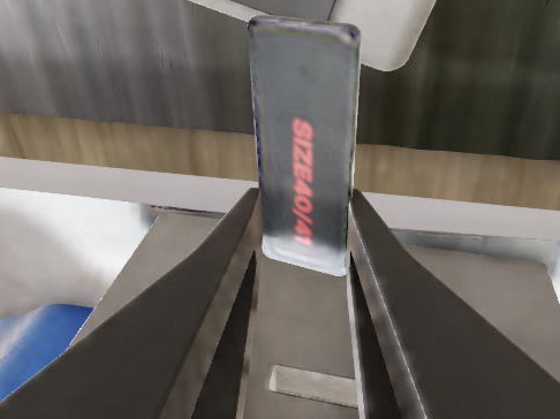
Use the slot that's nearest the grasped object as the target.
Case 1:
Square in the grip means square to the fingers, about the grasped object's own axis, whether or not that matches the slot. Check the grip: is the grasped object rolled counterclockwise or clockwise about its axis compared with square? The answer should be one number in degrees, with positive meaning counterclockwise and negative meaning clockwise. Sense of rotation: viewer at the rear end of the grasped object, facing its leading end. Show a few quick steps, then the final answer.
Across its leading end, its midline runs from (264, 254) to (346, 276)
Square in the fingers, that would run from (261, 264) to (347, 265)
So it's rolled about 18° clockwise
Final answer: -18
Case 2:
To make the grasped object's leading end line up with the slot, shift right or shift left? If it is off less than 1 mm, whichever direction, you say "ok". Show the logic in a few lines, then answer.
Leading end at (304, 264), slot at (320, 386)
Gap along the axis ≈ 33.0 mm
Pushed straight in, it lands at (305, 344)
Its miss has a component of 15.5 px left
Scale that way ≈ 3.5 px/mm
Offset = 15.5 / 3.5 = 4.4 mm
Final answer: right
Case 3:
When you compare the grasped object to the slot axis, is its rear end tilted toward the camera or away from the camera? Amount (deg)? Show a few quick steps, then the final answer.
If it were straight, the grasped object would be seen about 42° from end-on
It's seen about 41° from end-on
Its rear end leans 42 - 41 = 1° toward the camera, so its leading end points away from the camera
Final answer: toward, 1°
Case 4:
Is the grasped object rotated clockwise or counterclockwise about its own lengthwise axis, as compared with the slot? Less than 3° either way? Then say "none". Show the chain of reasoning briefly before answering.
Across its leading end, its midline runs from (264, 254) to (346, 276)
Matched to the slot, that would run from (262, 258) to (347, 271)
So it's rolled about 7° clockwise
Final answer: clockwise
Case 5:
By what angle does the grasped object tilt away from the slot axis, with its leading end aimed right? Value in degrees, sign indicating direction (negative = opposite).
0
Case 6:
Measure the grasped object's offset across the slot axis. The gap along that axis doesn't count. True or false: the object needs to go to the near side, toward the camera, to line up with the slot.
True
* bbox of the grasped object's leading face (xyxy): [262, 251, 347, 279]
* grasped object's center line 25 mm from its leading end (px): (303, 191)
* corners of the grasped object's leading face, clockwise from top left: (265, 251), (347, 272), (345, 279), (262, 257)
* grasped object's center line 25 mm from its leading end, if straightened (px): (303, 190)
